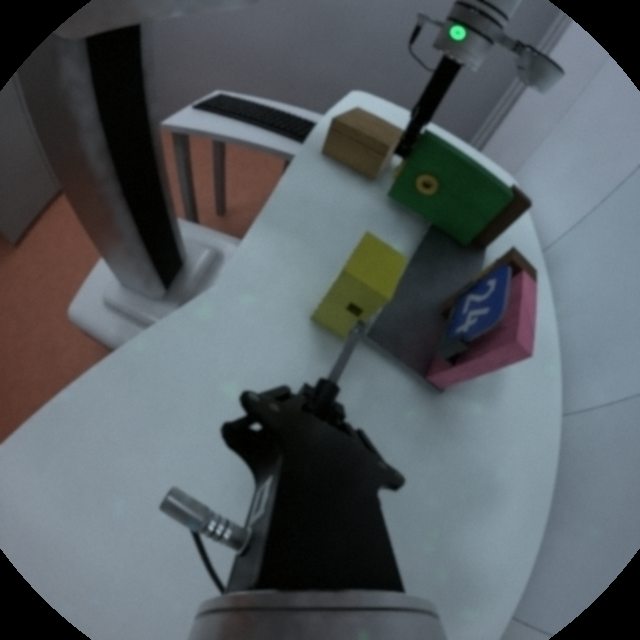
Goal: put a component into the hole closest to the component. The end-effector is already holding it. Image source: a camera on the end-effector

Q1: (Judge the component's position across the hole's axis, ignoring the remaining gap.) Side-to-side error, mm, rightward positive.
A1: 8.6 mm
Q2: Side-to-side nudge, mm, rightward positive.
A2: -8.6 mm
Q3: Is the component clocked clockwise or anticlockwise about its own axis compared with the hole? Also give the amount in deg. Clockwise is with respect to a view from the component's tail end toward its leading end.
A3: Unclear from this view: probably between 12 degrees clockwise and 32 degrees anticlockwise. I'd look again from closer, or from another side.
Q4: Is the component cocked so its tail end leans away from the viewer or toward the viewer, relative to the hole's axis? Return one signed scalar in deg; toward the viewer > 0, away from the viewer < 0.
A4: 2
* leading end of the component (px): (361, 321)
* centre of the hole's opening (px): (354, 310)
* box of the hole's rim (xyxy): [344, 302, 365, 317]
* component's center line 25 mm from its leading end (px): (348, 347)
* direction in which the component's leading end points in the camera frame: [0.45, -0.75, 0.48]
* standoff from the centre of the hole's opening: 7.3 mm
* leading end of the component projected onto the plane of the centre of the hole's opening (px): (364, 314)
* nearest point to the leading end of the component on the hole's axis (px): (351, 316)
